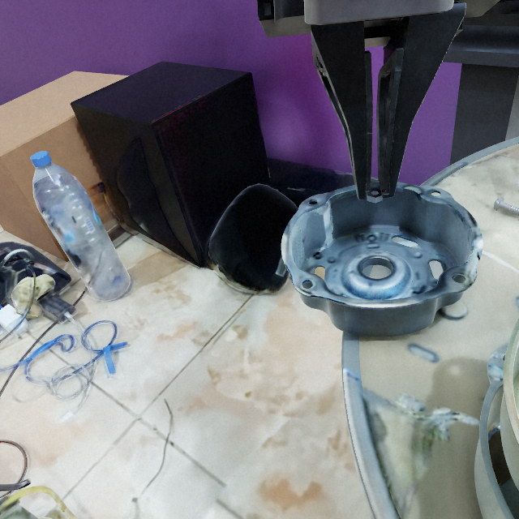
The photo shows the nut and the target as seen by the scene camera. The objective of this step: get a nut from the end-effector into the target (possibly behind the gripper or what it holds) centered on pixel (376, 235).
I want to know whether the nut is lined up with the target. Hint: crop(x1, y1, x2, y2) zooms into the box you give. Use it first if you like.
crop(209, 70, 519, 380)
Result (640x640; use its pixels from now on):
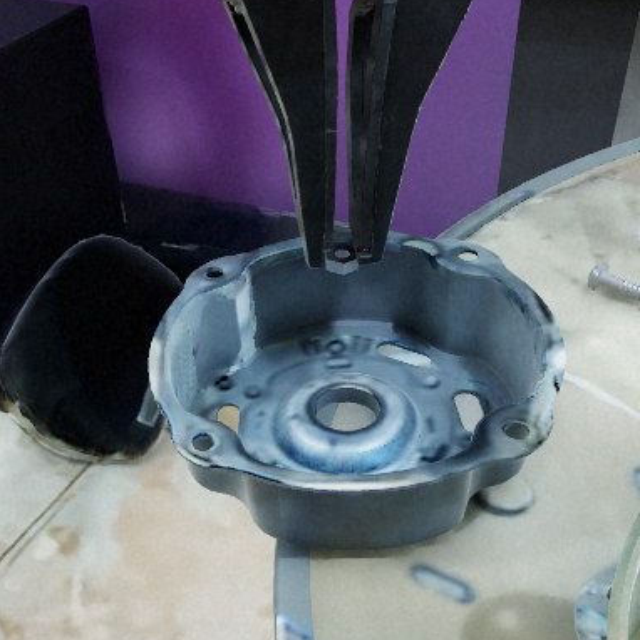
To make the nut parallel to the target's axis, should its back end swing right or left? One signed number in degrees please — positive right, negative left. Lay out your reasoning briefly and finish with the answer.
Lower end at (341, 264)
10 mm back along its center line: (344, 229)
If it were straight, that would be at (341, 229)
The difference has a component of 2.8 px right
At about 4.4 px/mm, that's 2.8 / 4.4 = 0.6 mm
Its back end leans asin(0.6 / 10) = 3° that way, so its lower end points left
Answer: -3
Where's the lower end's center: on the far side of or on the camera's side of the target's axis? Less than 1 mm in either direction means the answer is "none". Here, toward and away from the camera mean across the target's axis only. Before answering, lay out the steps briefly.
Lower end at (341, 264), target at (346, 341)
Gap along the axis ≈ 2.4 mm
Pushed straight in, it lands at (341, 273)
Its miss has a component of 68.1 px away from the camera
Scale that way ≈ 2.57 px/mm
Offset = 68.1 / 2.57 = 26.5 mm
Answer: far side
